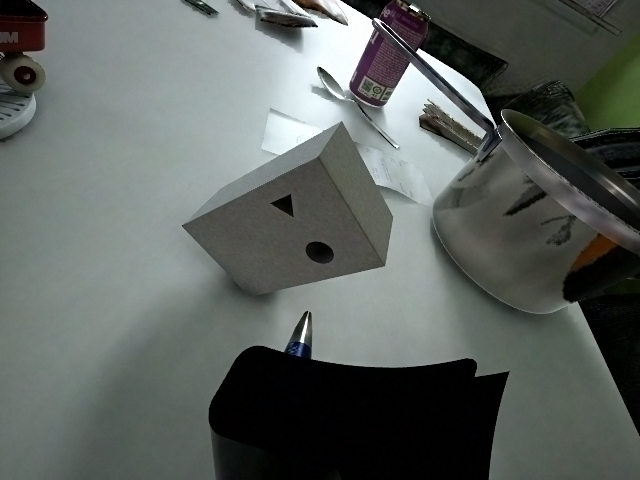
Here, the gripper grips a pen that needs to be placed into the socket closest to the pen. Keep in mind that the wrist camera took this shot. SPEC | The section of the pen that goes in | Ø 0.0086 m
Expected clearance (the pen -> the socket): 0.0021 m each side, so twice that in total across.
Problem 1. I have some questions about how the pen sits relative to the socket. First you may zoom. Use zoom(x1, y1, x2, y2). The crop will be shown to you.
zoom(230, 160, 440, 370)
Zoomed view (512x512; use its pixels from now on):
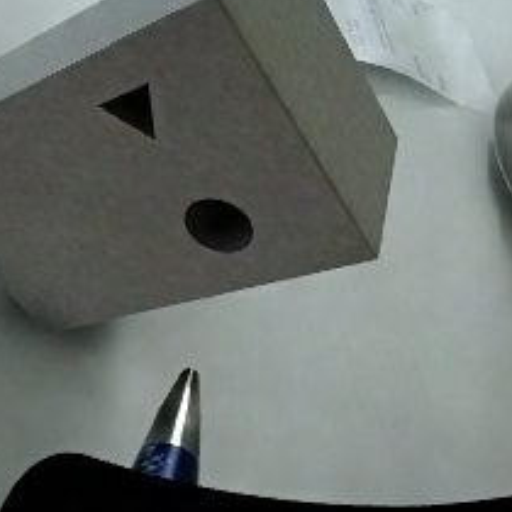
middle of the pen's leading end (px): [190, 374]
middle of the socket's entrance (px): [218, 226]
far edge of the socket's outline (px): [209, 249]
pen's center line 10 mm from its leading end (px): [175, 434]
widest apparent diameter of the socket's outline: 72 px
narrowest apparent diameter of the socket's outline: 50 px
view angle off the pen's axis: 49 degrees
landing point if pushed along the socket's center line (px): [251, 211]
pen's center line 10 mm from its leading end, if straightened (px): [165, 438]
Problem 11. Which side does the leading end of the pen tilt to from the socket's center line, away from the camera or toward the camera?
away
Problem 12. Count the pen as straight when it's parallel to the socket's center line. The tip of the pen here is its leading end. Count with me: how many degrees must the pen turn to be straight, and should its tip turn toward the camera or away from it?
9 degrees, toward the camera.
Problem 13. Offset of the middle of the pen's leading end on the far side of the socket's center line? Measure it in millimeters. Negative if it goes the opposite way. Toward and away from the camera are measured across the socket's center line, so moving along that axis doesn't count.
-6.4
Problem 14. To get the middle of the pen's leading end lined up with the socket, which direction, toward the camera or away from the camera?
away
